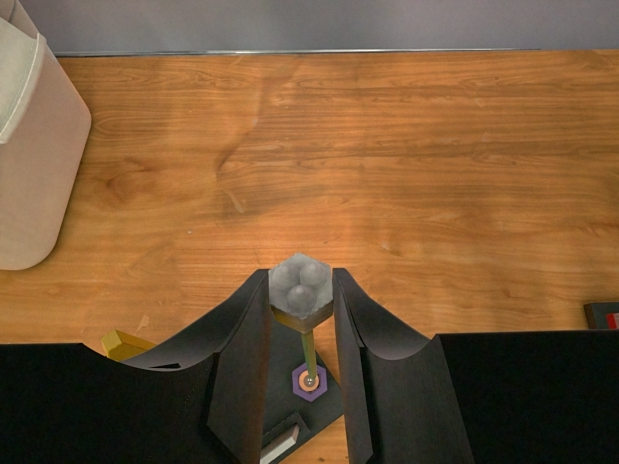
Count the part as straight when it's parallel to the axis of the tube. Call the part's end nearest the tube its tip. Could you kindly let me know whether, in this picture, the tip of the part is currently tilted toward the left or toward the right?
The tip is tilted toward the right.

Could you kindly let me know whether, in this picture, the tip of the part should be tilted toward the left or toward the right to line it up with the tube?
The tip should be tilted toward the left.

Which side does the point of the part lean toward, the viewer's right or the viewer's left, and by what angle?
The viewer's right, 2°

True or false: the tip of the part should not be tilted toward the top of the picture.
False

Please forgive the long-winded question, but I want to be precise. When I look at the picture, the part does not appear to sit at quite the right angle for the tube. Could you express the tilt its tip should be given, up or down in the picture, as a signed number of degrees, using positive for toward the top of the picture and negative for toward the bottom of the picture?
+10°

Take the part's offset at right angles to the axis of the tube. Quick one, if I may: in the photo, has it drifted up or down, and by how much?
Up, 2.6 mm

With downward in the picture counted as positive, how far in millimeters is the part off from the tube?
-2.6 mm

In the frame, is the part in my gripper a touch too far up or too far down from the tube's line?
up

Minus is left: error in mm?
2.5 mm
